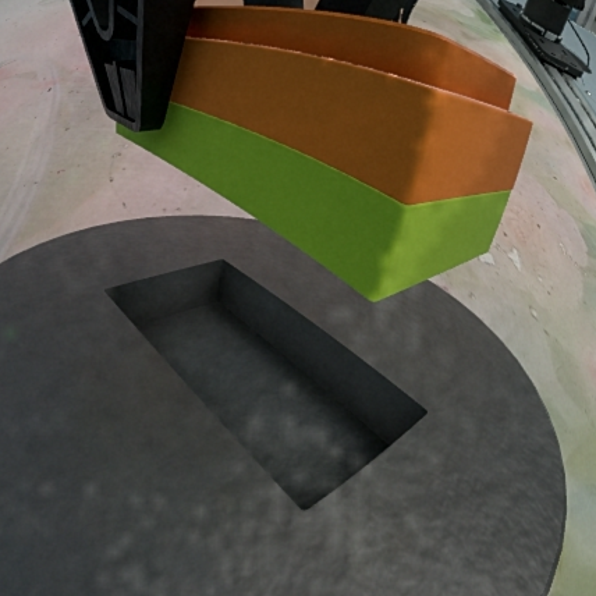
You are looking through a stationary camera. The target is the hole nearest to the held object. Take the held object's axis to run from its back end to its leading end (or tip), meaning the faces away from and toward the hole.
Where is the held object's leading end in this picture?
(278, 171)
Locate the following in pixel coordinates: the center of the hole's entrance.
(252, 344)
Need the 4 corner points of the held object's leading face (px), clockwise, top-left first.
(114, 132), (238, 122), (489, 252), (372, 304)
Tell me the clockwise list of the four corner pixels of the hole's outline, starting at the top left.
(102, 289), (222, 258), (429, 412), (303, 512)
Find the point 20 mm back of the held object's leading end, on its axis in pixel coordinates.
(296, 48)
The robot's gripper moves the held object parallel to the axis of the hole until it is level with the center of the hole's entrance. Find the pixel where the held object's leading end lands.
(249, 349)
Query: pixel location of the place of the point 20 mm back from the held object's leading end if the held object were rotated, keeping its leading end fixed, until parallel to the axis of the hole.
(293, 48)
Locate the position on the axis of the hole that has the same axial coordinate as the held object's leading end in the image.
(281, 169)
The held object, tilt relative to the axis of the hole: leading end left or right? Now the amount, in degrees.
Left, 1.1°
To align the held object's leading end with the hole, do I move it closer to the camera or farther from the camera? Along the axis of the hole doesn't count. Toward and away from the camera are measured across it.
Farther
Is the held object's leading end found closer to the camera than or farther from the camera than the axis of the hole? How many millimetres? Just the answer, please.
Closer, 1.8 mm
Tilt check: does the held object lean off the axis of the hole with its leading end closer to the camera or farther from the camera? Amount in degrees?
Farther, 4.1°
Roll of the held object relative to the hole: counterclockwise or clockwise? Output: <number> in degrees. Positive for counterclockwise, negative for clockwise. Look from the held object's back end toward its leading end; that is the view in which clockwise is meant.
-2.5
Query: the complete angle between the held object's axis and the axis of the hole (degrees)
4.2°
